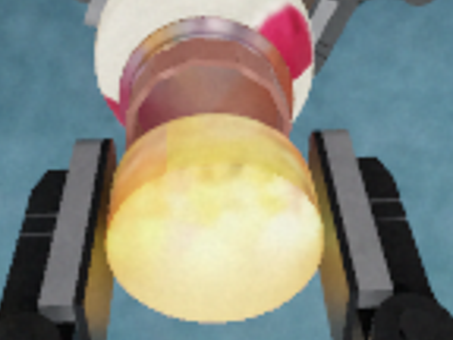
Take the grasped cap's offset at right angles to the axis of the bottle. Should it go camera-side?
Yes.
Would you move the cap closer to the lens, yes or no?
Yes
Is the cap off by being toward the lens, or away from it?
Away from the lens, 9 mm.
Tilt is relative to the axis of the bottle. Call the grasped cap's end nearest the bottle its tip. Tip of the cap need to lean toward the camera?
No
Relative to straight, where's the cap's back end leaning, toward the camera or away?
It's leaning away from the camera.
